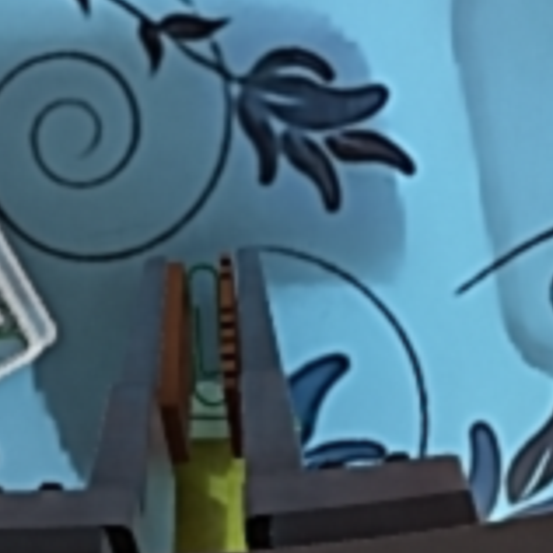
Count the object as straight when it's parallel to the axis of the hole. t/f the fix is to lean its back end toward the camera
false
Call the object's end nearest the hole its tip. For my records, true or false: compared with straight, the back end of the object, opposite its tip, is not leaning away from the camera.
True
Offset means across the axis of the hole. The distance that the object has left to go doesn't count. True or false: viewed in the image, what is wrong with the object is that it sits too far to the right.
True
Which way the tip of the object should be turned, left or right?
It should be turned to the left.
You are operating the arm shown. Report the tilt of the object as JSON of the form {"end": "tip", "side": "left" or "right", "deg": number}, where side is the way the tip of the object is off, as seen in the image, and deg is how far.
{"end": "tip", "side": "right", "deg": 3}
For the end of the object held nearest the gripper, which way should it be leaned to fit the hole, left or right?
right
